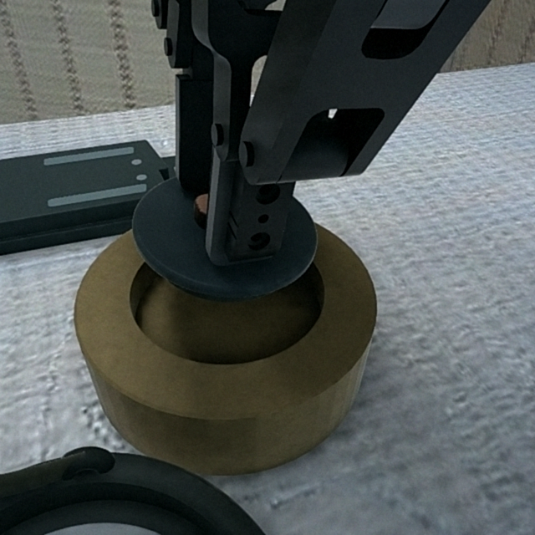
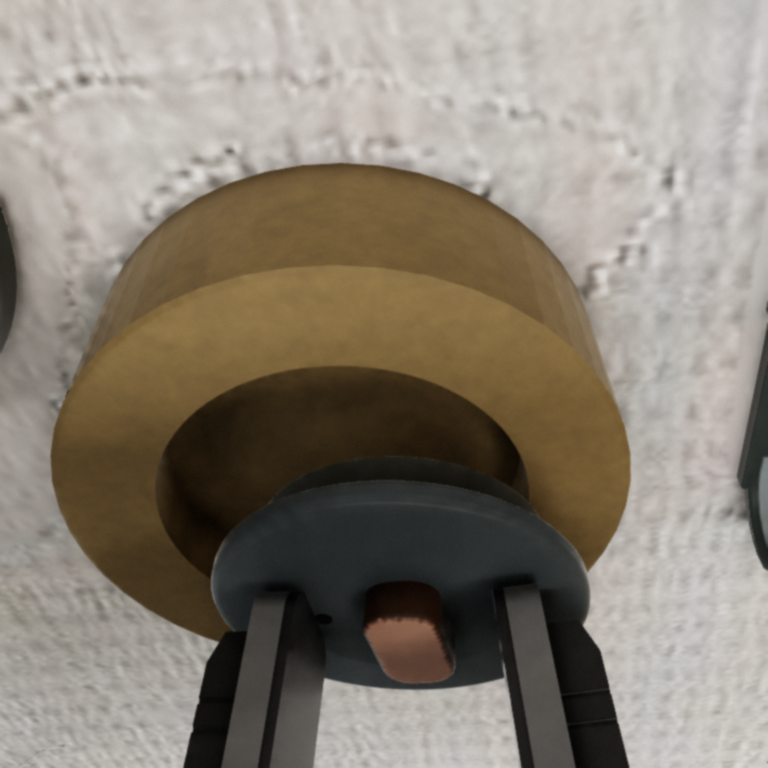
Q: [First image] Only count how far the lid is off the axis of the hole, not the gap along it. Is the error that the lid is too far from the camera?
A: Yes
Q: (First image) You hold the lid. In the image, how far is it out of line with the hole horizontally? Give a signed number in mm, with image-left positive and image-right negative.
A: +1.0 mm
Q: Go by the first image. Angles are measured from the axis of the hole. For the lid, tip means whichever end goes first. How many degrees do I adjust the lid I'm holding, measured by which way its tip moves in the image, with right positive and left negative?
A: 7°
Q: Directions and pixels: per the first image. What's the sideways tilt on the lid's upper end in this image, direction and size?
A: Right, 7°
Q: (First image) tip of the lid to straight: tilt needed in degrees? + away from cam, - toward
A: -3°
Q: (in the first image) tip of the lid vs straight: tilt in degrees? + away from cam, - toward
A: +3°
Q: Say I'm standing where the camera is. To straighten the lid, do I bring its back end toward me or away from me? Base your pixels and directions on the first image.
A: Away
